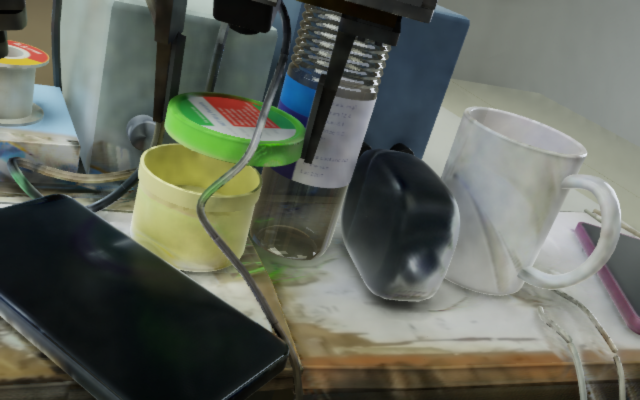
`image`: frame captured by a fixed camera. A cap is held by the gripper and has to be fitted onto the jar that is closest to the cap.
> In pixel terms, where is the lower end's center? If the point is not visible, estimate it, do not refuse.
(234, 137)

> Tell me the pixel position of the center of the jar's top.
(203, 168)

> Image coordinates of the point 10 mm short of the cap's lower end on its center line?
(238, 119)

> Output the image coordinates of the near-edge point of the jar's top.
(196, 193)

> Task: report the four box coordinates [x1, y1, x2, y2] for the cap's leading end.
[164, 111, 301, 167]

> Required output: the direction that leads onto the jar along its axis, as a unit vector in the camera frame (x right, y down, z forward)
[-0.26, 0.88, 0.39]

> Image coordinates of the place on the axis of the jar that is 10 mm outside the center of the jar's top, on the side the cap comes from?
(206, 151)

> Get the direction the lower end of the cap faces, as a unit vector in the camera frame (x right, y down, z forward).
[-0.25, 0.88, 0.40]

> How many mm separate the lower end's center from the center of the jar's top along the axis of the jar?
23 mm

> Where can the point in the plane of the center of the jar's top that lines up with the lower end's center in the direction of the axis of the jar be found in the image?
(225, 177)

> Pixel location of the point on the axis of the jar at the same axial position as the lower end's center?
(211, 128)

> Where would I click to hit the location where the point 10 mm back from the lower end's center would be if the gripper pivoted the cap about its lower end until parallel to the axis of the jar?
(238, 119)

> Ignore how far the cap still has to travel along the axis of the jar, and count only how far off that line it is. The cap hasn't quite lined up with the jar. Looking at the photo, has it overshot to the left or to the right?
It has overshot to the right.

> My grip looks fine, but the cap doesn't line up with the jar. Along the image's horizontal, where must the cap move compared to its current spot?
To the left of it.

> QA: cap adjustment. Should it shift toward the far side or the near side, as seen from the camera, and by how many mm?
Far side, 5 mm

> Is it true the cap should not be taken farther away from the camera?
No
